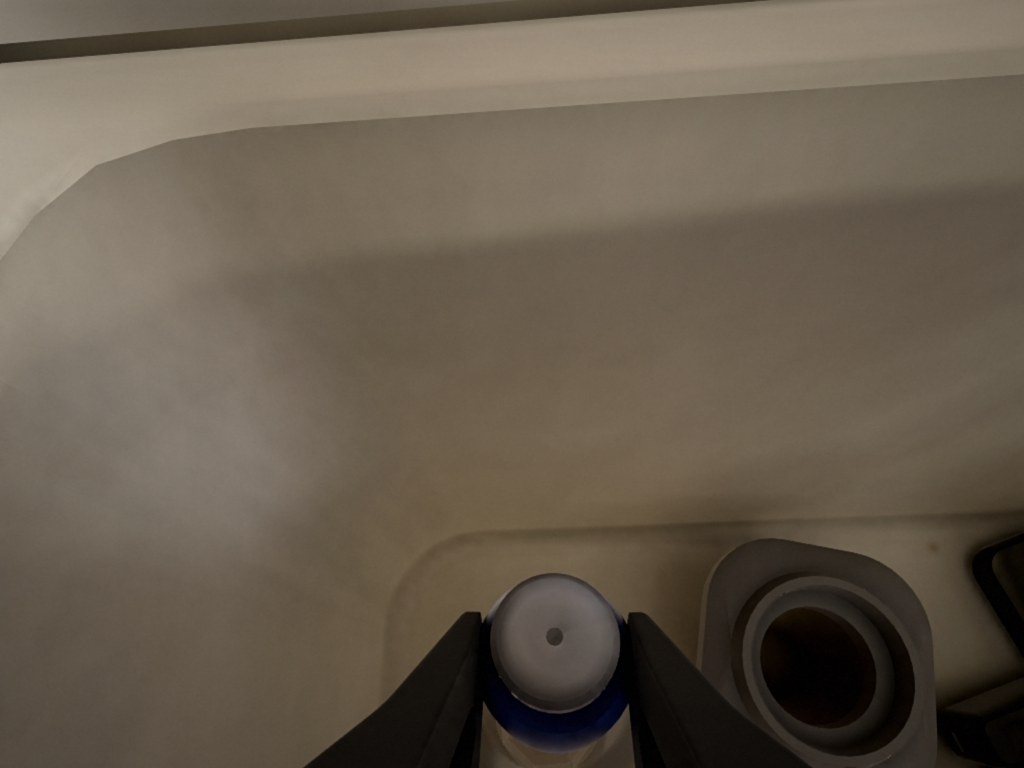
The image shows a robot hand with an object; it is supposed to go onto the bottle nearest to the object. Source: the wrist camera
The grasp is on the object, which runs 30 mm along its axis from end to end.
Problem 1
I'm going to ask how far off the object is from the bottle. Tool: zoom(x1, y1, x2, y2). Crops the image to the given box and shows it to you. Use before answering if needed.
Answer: zoom(360, 448, 680, 768)
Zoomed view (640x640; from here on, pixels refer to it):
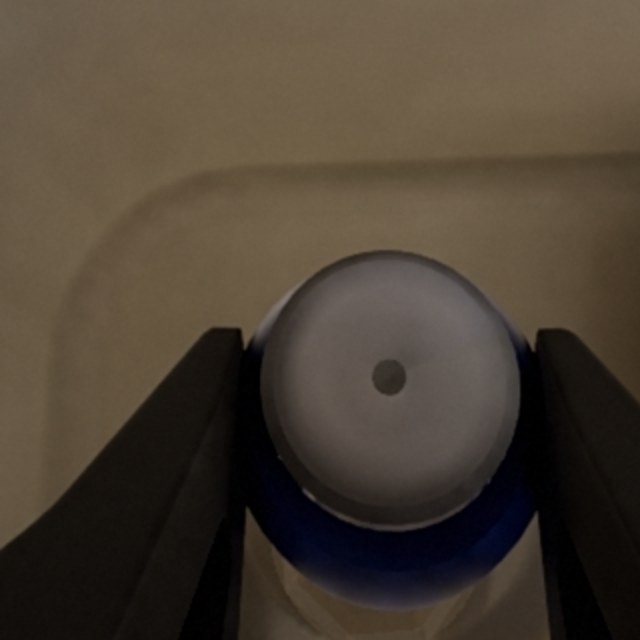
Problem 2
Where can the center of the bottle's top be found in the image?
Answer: [376, 538]
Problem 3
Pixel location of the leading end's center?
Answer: [389, 442]
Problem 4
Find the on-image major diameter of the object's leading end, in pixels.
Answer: 318
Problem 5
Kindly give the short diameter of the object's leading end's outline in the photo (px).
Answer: 291
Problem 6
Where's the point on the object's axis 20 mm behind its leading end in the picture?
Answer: [389, 402]
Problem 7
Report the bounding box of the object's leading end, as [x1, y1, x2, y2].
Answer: [245, 293, 537, 610]
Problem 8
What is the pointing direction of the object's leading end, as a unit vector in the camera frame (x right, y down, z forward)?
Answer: [0.06, 0.53, 0.84]
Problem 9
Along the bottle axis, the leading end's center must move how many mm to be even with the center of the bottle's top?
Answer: Unclear when looking along the axis: roughly 18 to 34 mm. A side view would settle it.
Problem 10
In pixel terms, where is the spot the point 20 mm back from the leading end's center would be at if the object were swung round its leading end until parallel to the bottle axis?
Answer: [390, 450]
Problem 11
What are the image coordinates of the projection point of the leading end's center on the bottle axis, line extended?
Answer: [373, 565]
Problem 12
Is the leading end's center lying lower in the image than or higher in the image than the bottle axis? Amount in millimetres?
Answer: 9.8 mm higher
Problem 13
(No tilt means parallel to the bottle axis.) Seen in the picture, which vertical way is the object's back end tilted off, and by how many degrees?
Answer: Up, 10°
